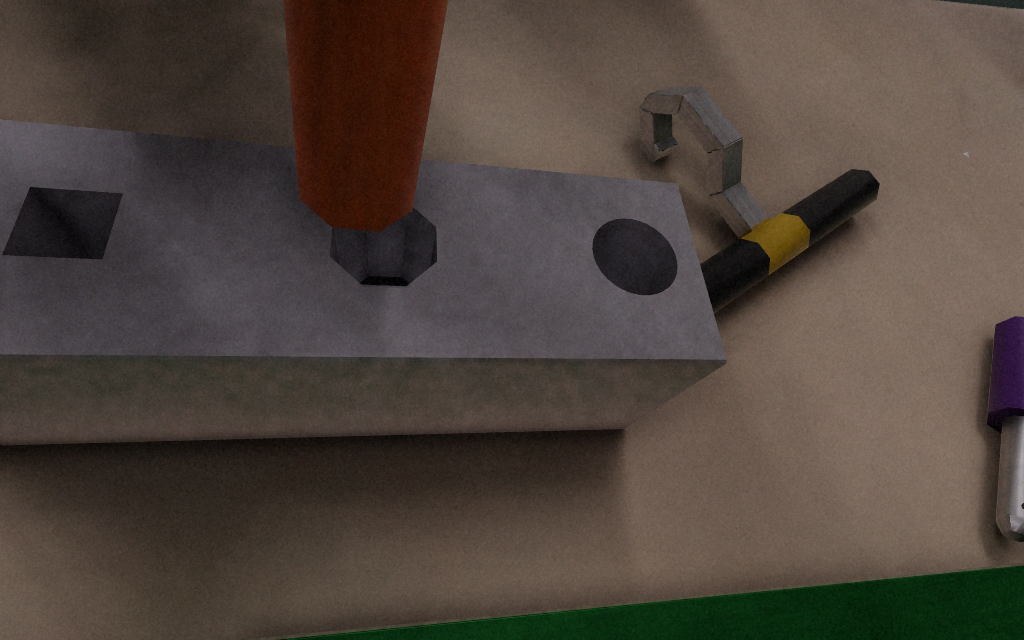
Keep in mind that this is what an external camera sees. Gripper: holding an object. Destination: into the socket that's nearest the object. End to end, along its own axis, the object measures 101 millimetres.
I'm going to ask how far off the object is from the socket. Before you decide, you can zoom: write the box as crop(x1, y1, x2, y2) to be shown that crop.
crop(110, 0, 580, 470)
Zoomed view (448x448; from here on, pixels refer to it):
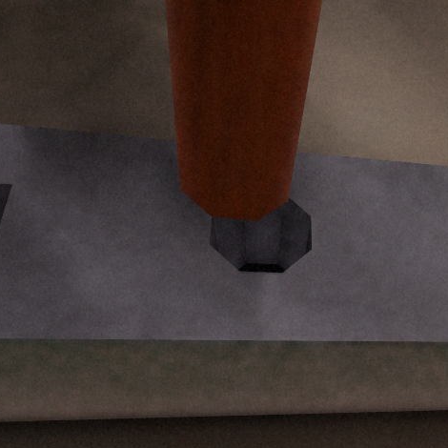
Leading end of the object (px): (236, 181)
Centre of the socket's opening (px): (262, 229)
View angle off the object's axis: 45°
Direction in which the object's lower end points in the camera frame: [-0.27, 0.52, 0.81]
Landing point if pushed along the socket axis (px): (240, 242)
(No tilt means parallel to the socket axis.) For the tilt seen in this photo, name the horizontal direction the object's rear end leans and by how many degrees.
Right, 4°
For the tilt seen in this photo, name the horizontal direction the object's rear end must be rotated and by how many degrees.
Left, 4°
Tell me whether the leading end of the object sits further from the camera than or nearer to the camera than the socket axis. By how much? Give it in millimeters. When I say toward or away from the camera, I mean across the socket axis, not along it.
Nearer, 2.8 mm
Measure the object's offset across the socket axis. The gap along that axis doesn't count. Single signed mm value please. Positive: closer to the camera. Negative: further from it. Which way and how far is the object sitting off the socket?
2.8
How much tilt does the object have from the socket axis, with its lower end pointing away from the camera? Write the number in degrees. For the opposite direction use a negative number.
-5
